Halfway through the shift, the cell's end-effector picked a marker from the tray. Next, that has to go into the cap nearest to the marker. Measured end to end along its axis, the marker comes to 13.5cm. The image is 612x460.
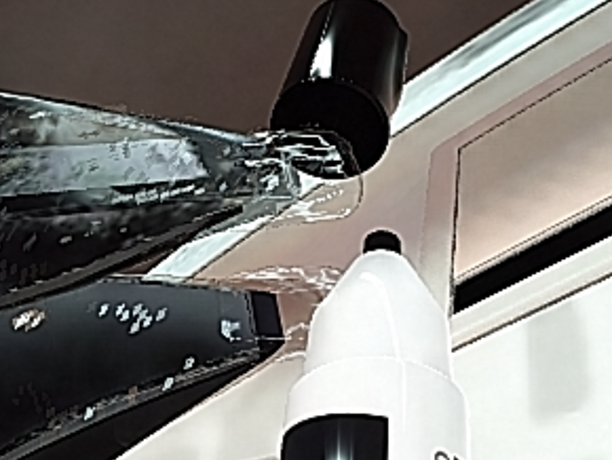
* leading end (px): (382, 231)
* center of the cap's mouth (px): (329, 130)
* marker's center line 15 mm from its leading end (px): (379, 340)
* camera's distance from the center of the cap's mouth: 10.0 cm
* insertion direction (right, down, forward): [0.11, -0.74, 0.66]
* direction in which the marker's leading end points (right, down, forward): [0.05, -0.80, 0.60]
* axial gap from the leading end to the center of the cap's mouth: 20.0 mm
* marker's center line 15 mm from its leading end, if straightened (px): (370, 330)
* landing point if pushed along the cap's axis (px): (393, 136)
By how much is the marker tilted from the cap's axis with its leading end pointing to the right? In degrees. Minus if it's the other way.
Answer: -4
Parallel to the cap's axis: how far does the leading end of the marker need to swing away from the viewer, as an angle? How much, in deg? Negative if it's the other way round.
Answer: 5
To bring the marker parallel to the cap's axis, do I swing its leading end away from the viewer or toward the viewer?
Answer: away
